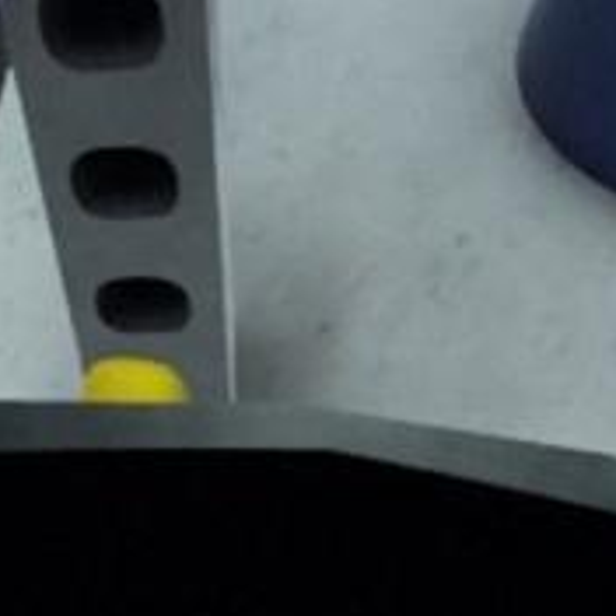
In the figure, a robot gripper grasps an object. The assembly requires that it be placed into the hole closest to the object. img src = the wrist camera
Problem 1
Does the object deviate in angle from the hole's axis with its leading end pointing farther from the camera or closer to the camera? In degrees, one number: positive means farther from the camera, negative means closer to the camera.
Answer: -4
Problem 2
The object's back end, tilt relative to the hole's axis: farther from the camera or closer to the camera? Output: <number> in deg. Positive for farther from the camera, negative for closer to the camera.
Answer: +4
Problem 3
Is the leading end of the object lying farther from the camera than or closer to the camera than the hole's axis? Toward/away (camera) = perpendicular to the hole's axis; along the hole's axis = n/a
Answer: closer
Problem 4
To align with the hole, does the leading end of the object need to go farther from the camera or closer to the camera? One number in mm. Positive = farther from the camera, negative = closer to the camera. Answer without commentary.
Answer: +2.2
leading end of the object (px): (139, 375)
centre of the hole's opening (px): (124, 185)
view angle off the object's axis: 60 degrees
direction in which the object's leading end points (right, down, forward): [0.10, -0.92, 0.38]
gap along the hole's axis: 32.0 mm
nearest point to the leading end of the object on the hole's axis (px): (115, 384)
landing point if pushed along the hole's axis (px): (146, 175)
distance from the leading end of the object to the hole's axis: 3.6 mm
